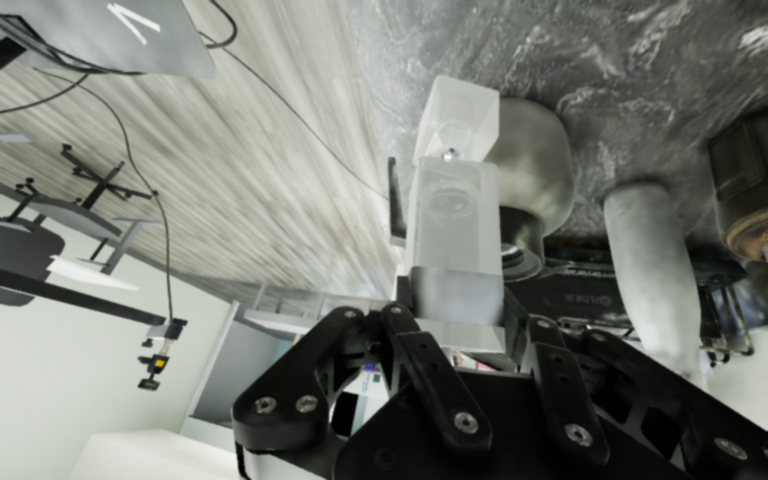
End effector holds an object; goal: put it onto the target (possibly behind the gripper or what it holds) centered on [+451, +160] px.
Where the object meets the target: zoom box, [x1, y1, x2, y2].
[380, 100, 530, 250]
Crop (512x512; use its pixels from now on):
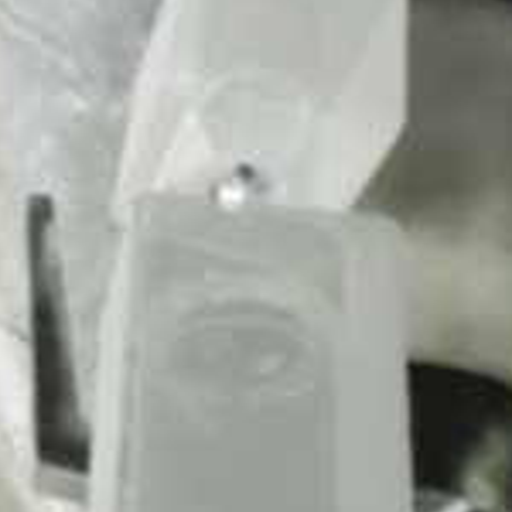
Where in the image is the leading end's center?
[235, 274]
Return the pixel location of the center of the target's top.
[242, 205]
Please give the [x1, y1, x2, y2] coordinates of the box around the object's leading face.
[99, 185, 405, 345]
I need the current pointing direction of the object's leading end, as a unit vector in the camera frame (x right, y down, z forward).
[0.09, -0.93, 0.36]
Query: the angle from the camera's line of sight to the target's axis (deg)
46
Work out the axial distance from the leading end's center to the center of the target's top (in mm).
18.2
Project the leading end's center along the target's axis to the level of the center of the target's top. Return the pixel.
[243, 204]
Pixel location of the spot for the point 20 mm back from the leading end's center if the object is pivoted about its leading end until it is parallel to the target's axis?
[226, 358]
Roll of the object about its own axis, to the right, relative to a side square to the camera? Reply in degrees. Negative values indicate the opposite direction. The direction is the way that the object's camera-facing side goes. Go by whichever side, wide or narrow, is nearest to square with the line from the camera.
14
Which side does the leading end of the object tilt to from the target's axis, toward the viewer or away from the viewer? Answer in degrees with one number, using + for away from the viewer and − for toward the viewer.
-7
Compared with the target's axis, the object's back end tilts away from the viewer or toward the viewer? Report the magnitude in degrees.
7° away
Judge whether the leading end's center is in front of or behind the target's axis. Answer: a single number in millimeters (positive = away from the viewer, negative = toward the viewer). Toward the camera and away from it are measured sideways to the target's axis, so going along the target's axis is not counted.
-0.1
